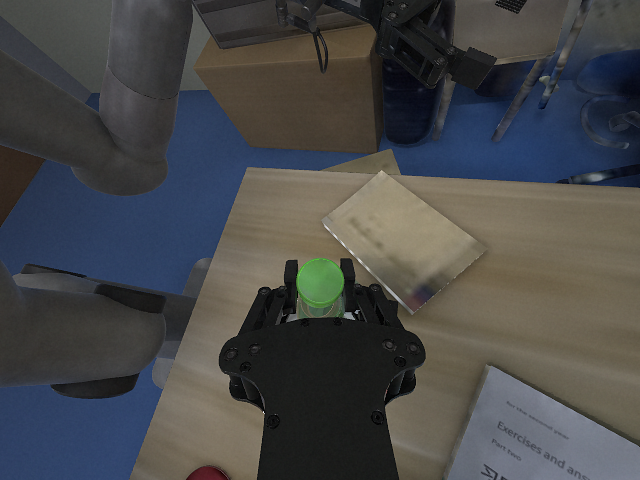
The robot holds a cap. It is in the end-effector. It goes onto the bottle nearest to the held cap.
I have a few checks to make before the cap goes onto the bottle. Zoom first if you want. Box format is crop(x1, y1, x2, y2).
crop(280, 220, 400, 340)
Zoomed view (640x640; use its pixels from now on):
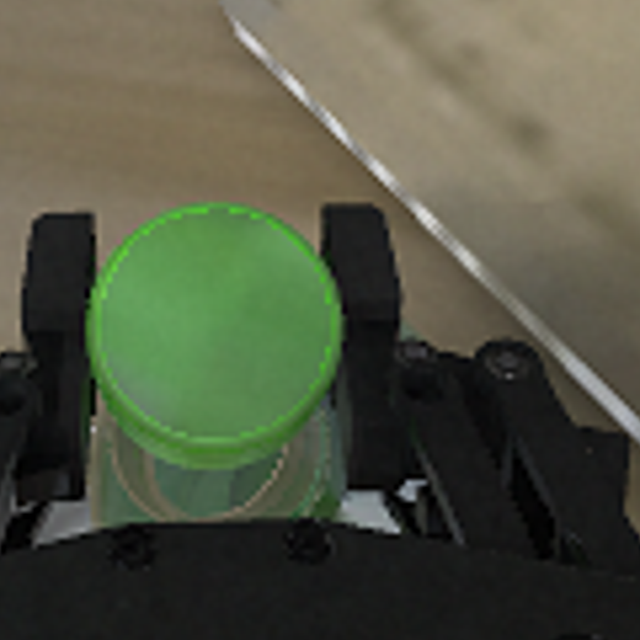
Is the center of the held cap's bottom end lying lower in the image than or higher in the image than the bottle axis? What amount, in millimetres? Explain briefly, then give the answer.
Leading end at (211, 347), bottle at (201, 428)
Gap along the axis ≈ 4.7 mm
Pushed straight on, it lands at (221, 354)
Its miss has a component of 73.1 px up in the image
Scale that way ≈ 7.86 px/mm
Offset = 73.1 / 7.86 = 9.3 mm
Final answer: higher, 9.3 mm
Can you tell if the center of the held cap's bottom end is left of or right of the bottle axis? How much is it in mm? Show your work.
Leading end at (211, 347), bottle at (201, 428)
Gap along the axis ≈ 4.7 mm
Pushed straight on, it lands at (221, 354)
Its miss has a component of 19.5 px right
Scale that way ≈ 7.55 px/mm
Offset = 19.5 / 7.55 = 2.6 mm
Final answer: right, 2.6 mm
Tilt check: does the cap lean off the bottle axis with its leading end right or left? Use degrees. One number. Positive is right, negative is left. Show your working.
Leading end at (211, 347)
10 mm back along its center line: (211, 332)
If it were straight, that would be at (190, 331)
The difference has a component of 20.4 px right
At about 8.1 px/mm, that's 20.4 / 8.1 = 2.5 mm
Its rear end leans asin(2.5 / 10) = 14° that way, so its leading end points left
Final answer: -14
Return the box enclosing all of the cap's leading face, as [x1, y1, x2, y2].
[93, 232, 331, 470]
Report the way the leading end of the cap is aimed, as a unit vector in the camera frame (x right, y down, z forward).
[0.00, 0.35, 0.94]
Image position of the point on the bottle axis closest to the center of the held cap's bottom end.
(191, 423)
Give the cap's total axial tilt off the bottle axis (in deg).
15°
